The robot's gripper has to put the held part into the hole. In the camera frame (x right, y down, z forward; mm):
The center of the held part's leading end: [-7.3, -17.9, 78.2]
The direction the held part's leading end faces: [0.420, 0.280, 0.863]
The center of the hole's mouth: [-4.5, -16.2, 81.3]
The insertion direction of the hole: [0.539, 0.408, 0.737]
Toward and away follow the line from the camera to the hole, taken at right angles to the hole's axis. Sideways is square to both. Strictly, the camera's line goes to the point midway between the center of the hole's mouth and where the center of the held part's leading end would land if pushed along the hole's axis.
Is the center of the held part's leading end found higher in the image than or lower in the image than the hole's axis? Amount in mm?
0.4 mm lower
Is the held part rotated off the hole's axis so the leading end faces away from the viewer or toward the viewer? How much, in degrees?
12 degrees away
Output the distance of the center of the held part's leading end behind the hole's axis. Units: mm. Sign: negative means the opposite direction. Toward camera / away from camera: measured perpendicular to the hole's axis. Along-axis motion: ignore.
0.4
